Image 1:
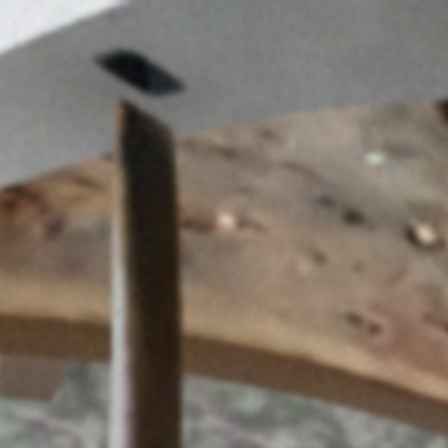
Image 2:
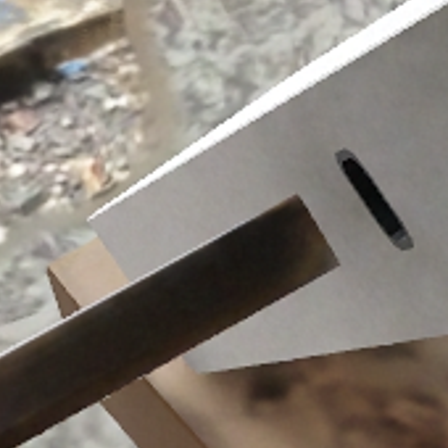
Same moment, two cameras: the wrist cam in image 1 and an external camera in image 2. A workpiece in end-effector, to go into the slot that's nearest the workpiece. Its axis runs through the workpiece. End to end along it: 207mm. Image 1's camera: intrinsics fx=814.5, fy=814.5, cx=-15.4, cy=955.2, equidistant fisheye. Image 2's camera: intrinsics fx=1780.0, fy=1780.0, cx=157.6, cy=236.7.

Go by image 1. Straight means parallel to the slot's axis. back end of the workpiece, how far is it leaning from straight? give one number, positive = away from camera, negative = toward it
-8.6°

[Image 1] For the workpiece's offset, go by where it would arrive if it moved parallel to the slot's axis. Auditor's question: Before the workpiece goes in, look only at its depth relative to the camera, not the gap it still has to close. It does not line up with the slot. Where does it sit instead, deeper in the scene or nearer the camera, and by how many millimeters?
Nearer the camera, 1.5 mm

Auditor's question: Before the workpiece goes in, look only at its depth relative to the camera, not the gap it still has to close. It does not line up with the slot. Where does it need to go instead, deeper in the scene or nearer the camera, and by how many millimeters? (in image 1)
Deeper in the scene, 1.5 mm
